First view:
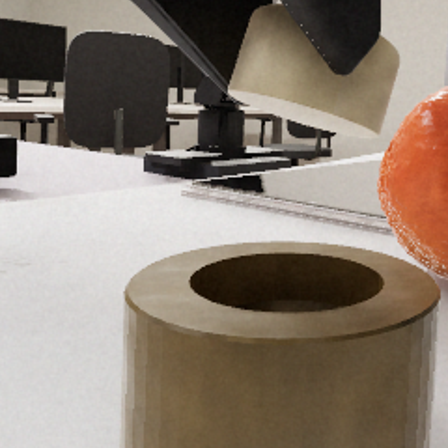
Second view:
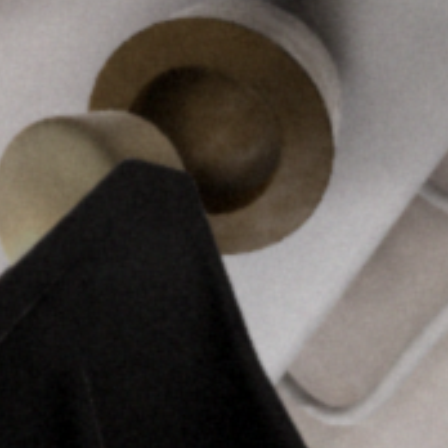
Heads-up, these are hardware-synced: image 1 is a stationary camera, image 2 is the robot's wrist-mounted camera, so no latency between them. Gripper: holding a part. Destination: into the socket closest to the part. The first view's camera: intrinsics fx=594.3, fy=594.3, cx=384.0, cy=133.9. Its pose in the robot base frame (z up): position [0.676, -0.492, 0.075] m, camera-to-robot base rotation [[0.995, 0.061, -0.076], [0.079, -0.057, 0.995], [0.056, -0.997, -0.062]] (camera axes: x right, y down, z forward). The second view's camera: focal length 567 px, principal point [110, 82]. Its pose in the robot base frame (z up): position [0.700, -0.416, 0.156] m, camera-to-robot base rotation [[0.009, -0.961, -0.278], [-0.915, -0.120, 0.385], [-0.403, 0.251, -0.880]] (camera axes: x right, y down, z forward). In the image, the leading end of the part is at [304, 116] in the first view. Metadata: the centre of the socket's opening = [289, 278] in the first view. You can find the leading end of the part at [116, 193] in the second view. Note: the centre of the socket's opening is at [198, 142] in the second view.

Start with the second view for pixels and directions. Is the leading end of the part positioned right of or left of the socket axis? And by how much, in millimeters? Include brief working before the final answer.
Leading end at [116, 193], socket at [198, 142]
Gap along the axis ≈ 29.5 mm
Pushed straight in, it lands at [168, 138]
Its miss has a component of 31.1 px left
Scale that way ≈ 4.38 px/mm
Offset = 31.1 / 4.38 = 7.1 mm
Answer: Left, 7.1 mm
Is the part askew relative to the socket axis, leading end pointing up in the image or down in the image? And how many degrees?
Down, 12°
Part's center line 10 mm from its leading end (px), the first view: [318, 67]
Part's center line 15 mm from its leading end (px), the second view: [63, 211]
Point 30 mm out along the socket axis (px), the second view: [152, 201]
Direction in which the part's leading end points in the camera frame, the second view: [0.57, -0.03, 0.82]
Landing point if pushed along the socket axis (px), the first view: [296, 267]
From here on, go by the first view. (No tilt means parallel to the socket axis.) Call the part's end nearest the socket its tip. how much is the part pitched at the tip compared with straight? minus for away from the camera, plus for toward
+9°
